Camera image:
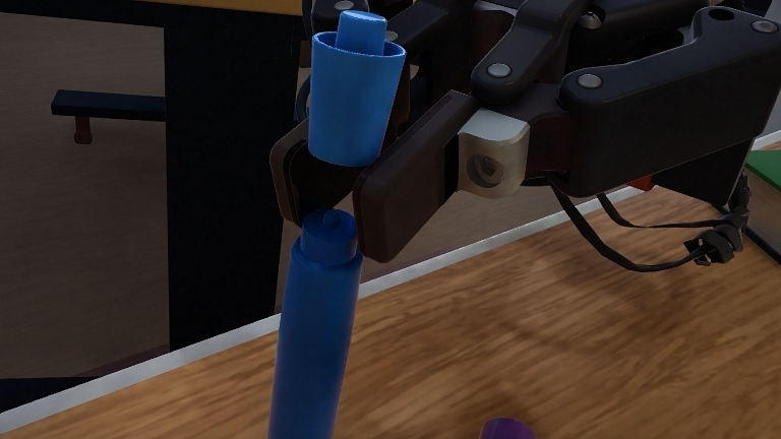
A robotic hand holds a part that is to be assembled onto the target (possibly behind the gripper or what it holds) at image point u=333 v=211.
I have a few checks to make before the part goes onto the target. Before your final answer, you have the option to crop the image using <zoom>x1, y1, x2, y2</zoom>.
<zoom>160, 0, 460, 300</zoom>
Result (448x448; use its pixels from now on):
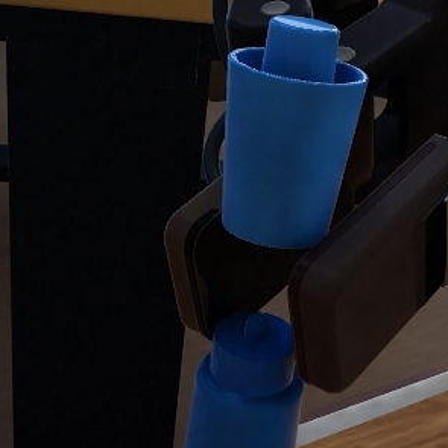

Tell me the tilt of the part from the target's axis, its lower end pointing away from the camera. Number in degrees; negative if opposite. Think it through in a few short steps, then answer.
Lower end at (274, 228)
20 mm back along its center line: (296, 81)
If it were straight, that would be at (295, 89)
The difference has a component of 9.5 px further from the camera
At about 3.05 px/mm, that's 9.5 / 3.05 = 3.1 mm
Its back end leans asin(3.1 / 20) = 9° that way, so its lower end points nearer to the camera
Final answer: -9

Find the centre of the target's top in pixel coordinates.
(259, 316)

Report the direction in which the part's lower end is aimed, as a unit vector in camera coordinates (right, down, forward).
[-0.17, 0.89, 0.43]

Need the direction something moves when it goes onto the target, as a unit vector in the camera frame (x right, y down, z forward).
[-0.17, 0.81, 0.57]

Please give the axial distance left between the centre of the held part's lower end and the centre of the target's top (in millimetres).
14.3 mm

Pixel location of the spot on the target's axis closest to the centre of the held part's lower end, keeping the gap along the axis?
(272, 229)

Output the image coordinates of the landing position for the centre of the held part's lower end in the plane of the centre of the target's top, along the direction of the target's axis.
(261, 315)
